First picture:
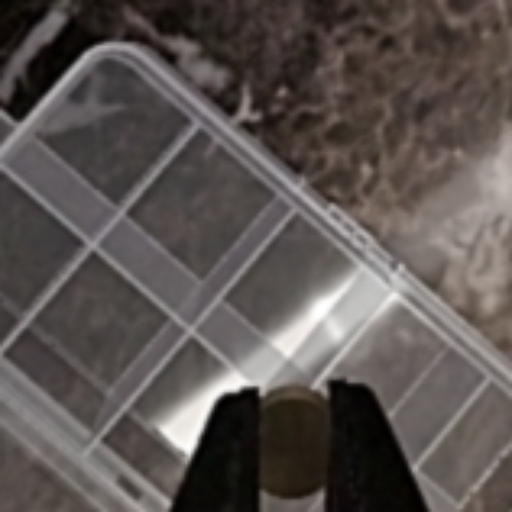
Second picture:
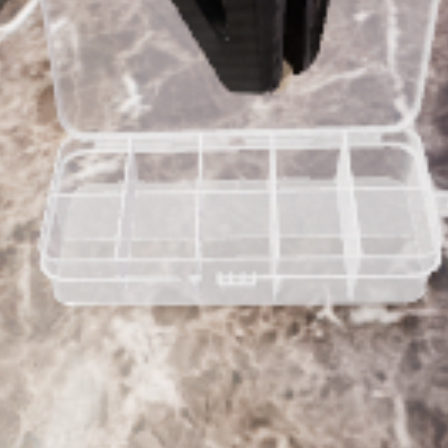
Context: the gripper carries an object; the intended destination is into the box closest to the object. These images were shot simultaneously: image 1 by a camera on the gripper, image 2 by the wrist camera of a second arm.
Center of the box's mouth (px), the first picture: (292, 311)
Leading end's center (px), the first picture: (292, 425)
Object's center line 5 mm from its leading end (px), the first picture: (292, 452)
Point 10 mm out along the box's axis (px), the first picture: (292, 339)
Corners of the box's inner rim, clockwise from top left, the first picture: (296, 210), (390, 292), (288, 413), (193, 330)
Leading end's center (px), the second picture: (266, 85)
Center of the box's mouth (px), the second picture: (236, 223)
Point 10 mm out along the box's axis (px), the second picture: (237, 197)
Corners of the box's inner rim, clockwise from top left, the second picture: (200, 192), (273, 191), (276, 257), (197, 258)
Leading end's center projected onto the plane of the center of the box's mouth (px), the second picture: (258, 239)
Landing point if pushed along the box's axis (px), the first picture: (290, 260)
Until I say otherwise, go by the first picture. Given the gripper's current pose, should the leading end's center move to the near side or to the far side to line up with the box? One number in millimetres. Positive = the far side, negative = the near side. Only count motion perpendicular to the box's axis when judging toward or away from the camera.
+9.8
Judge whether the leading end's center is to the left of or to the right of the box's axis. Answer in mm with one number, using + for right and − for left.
-0.2
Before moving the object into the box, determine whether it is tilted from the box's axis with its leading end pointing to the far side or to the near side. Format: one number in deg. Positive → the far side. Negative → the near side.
+0.3
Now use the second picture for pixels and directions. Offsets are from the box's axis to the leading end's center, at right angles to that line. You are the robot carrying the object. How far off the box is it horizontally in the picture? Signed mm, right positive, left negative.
+6.9 mm
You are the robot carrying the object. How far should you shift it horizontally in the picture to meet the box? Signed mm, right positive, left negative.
-6.9 mm
